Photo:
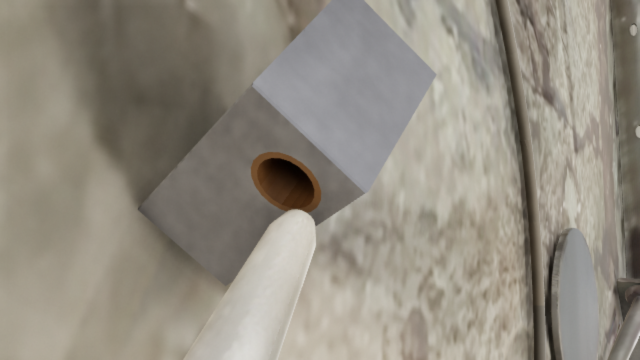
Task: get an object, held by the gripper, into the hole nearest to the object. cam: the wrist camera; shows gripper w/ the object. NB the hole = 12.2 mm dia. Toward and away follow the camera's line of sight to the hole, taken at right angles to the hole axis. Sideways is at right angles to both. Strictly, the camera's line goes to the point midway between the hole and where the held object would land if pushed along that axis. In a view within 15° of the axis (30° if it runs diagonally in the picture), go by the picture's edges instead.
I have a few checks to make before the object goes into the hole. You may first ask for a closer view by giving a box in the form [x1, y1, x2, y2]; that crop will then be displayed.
[170, 70, 460, 360]
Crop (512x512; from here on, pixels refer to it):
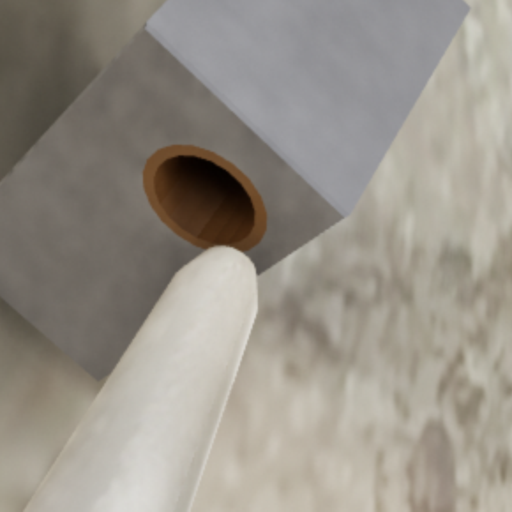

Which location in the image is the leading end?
[229, 265]

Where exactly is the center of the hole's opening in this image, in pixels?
[203, 200]

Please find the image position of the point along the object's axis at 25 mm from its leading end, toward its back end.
[146, 438]

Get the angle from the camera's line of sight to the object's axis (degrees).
43°

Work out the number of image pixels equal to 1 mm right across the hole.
9.2

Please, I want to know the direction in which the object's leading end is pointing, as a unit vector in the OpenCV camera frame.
[0.27, -0.56, 0.78]

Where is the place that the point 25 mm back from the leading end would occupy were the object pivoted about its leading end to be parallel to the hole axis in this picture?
[110, 444]

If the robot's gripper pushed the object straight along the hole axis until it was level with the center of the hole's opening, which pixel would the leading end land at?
[248, 236]

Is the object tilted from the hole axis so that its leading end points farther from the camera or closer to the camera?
farther

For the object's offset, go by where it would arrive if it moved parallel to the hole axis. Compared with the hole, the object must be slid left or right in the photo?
Left

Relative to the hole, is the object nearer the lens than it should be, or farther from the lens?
Farther

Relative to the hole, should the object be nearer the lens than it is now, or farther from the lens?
Nearer
